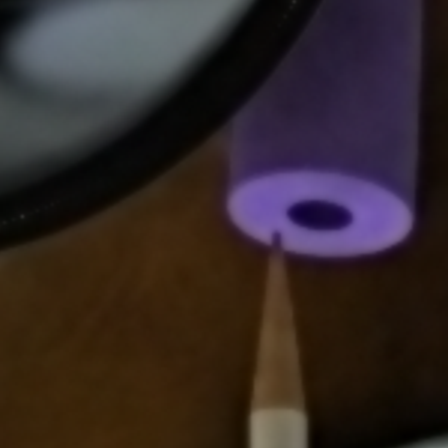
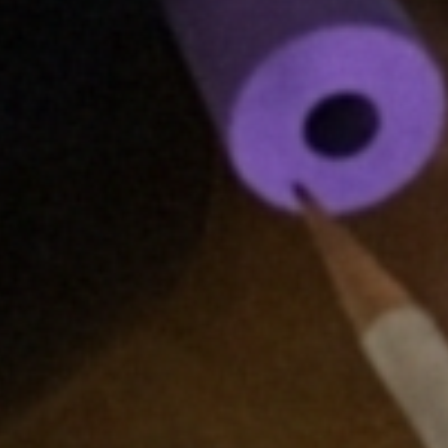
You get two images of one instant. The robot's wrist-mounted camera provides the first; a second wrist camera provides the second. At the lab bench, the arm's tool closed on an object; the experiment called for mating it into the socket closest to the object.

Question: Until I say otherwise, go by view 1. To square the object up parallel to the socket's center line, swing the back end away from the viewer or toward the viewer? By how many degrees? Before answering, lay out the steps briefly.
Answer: Leading end at (276, 232)
20 mm back along its center line: (277, 408)
If it were straight, that would be at (262, 404)
The difference has a component of 3.8 px away from the viewer
At about 3.41 px/mm, that's 3.8 / 3.41 = 1.1 mm
Its back end leans asin(1.1 / 20) = 3° that way, so its leading end points toward the viewer
So: 3° toward
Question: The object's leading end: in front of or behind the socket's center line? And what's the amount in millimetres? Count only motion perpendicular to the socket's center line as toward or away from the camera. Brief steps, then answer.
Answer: View 1: leading end at (276, 232), socket at (320, 215)
View 2: leading end at (296, 185), socket at (341, 126)
Let g be the gap along the axis, d the offset away from view 1's camera, and s the offset to the right in view 1
s ≈ -4.5 mm
In view 1 it looks 2.2 mm out along the axis: 0.89 g + 0.46 d + 0.01 s = 2.2
In view 2 it looks -6.1 mm across the axis (right is positive): 0.61 d + 0.79 s = -6.1
Solving: g = 4.7 mm, d = -4.2 mm
So: 4.2 mm in front
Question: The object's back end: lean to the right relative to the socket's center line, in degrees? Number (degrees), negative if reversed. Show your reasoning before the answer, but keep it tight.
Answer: Leading end at (276, 232)
20 mm back along its center line: (277, 408)
If it were straight, that would be at (262, 404)
The difference has a component of 15.6 px to the right
At about 9.67 px/mm, that's 15.6 / 9.67 = 1.6 mm
Its back end leans asin(1.6 / 20) = 5° that way, so its leading end points to the left
So: 5
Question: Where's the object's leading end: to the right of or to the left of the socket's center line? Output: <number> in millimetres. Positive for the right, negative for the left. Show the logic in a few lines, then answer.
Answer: Leading end at (276, 232), socket at (320, 215)
Gap along the axis ≈ 4.7 mm
Pushed straight in, it lands at (279, 195)
Its miss has a component of 41.9 px to the left
Scale that way ≈ 9.2 px/mm
Offset = 41.9 / 9.2 = 4.6 mm
So: -4.6
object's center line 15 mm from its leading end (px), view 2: (366, 290)
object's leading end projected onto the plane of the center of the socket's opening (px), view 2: (280, 153)
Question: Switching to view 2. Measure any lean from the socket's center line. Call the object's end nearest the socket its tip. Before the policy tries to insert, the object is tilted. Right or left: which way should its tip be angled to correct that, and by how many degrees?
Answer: Right, 6 degrees
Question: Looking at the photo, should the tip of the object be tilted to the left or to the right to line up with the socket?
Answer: To the right.
